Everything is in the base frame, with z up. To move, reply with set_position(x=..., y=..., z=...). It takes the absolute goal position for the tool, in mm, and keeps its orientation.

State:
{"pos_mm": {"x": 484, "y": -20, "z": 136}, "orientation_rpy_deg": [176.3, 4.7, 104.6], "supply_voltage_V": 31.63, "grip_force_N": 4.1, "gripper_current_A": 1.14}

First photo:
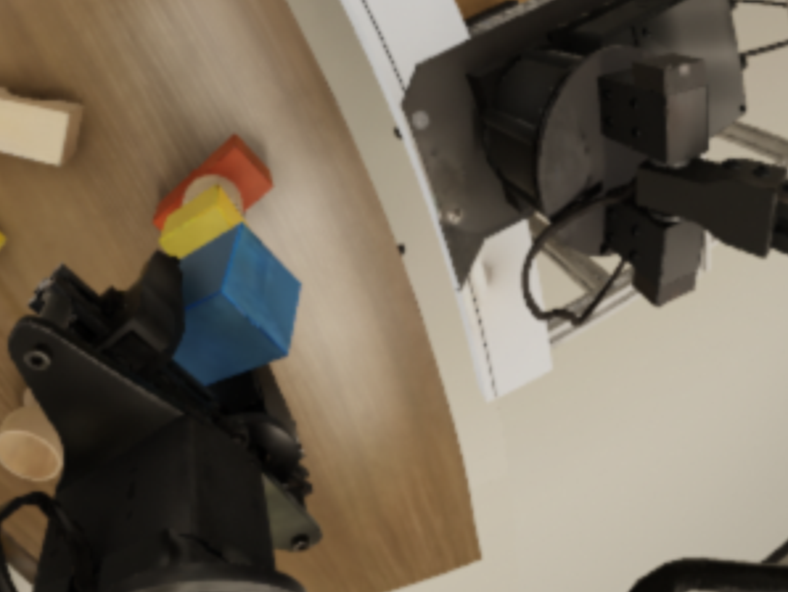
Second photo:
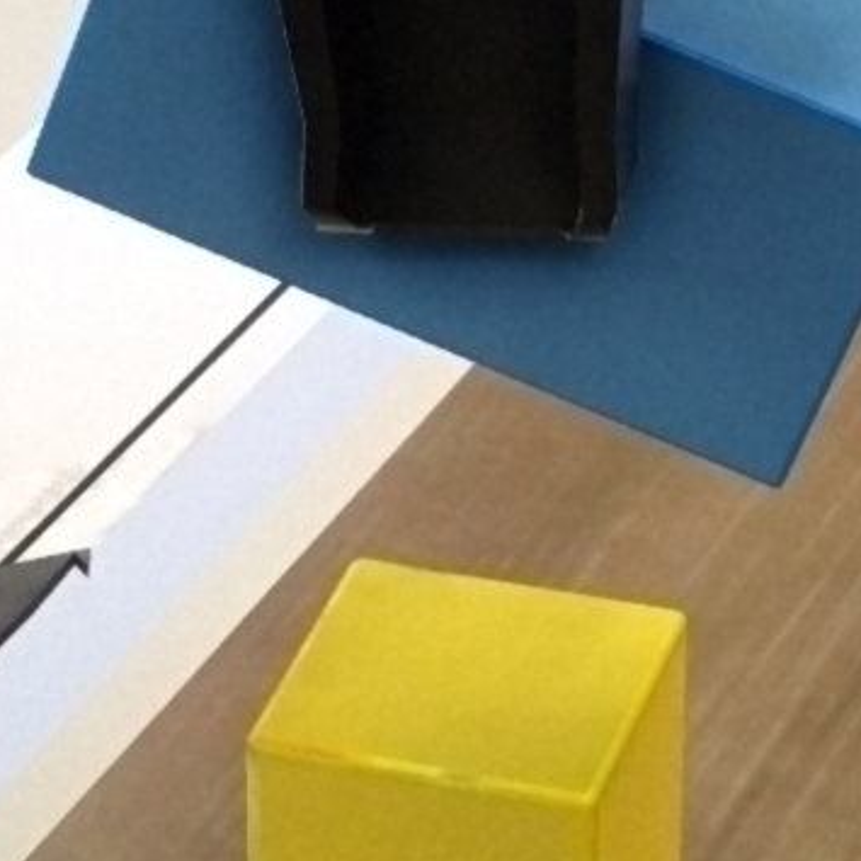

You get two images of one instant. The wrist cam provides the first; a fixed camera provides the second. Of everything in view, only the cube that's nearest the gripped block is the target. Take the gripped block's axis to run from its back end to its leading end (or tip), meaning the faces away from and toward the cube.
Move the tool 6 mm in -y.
set_position(x=484, y=-26, z=136)

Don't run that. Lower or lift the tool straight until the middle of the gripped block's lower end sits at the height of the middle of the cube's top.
set_position(x=484, y=-20, z=97)
